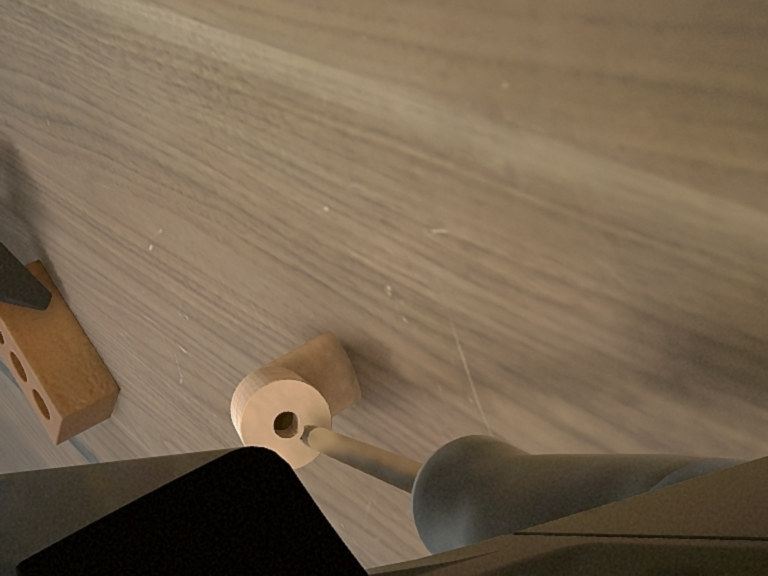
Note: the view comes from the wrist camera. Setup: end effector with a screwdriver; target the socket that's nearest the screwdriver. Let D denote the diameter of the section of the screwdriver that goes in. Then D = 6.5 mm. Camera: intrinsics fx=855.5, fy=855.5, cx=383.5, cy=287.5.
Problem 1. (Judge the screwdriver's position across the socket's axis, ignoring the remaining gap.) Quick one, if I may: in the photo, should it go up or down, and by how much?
Up, 2.7 mm
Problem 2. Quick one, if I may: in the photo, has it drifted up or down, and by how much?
Down, 2.7 mm
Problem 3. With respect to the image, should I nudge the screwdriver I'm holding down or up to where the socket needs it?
up
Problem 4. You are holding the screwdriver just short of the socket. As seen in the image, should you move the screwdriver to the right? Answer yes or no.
No
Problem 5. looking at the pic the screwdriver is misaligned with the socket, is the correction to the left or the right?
to the left
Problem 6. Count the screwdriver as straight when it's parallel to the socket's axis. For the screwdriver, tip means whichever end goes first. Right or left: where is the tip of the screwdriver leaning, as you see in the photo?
left
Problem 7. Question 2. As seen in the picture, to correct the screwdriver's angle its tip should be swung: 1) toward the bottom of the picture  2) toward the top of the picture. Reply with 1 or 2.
2
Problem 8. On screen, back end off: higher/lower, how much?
Higher, 4°
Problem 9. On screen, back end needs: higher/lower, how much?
Lower, 4°
